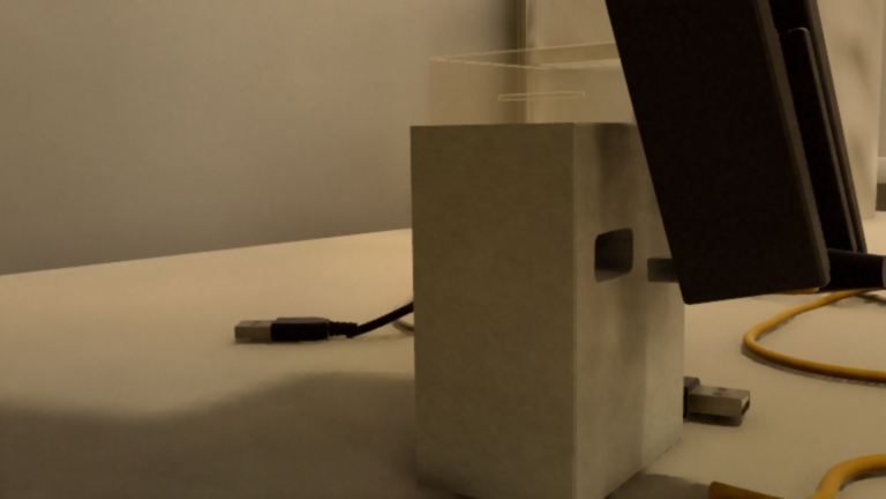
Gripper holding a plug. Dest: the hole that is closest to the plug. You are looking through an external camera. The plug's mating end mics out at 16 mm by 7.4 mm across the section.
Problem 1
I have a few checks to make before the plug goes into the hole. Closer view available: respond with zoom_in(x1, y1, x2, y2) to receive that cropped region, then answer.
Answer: zoom_in(396, 9, 886, 499)
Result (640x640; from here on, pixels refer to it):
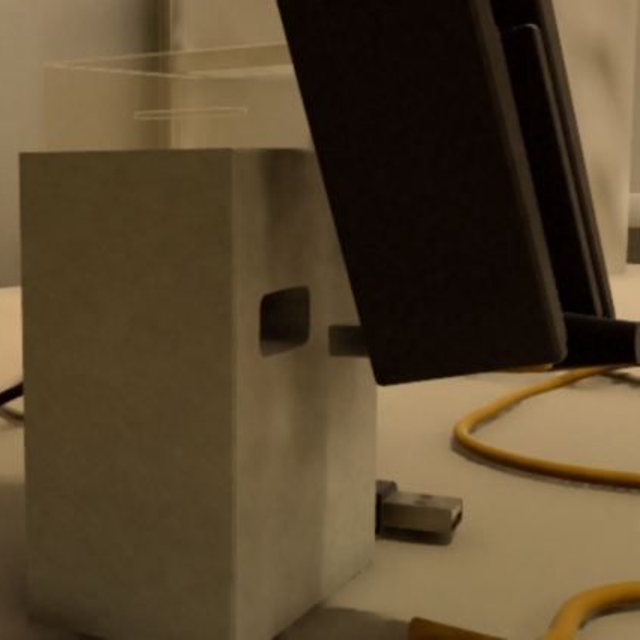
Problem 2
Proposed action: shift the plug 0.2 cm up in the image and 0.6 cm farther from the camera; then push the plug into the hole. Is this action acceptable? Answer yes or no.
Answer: No. That move goes the wrong way. Swing the plug's back end 3 degrees down in the image and 2 degrees farther from the camera, pivoting on its leading end. Shift the plug 0.2 cm up in the image and 0.6 cm closer to the camera. Then slide it straight in.
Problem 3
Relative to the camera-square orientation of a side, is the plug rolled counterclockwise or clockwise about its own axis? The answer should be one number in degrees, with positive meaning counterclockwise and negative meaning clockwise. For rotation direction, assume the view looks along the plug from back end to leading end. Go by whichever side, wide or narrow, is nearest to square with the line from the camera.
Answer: 6
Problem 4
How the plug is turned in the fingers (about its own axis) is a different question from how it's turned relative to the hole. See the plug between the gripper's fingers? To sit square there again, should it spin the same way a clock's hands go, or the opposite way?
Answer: It should spin the opposite way to a clock's hands, by 6°.
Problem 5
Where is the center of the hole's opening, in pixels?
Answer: (285, 320)
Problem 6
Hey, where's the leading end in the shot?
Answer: (345, 337)
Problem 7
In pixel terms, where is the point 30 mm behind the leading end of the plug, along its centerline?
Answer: (563, 341)
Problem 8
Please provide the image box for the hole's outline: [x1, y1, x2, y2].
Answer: [259, 283, 310, 360]
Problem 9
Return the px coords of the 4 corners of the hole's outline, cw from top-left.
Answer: (259, 294), (310, 283), (309, 343), (259, 360)
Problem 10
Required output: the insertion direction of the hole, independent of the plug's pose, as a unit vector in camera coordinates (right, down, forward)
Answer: [-0.83, -0.05, 0.56]
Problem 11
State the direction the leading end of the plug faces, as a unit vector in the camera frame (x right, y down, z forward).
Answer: [-0.81, -0.01, 0.59]
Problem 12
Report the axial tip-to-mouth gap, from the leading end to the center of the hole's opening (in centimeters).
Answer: 0.7 cm
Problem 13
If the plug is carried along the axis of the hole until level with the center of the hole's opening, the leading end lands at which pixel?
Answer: (300, 334)
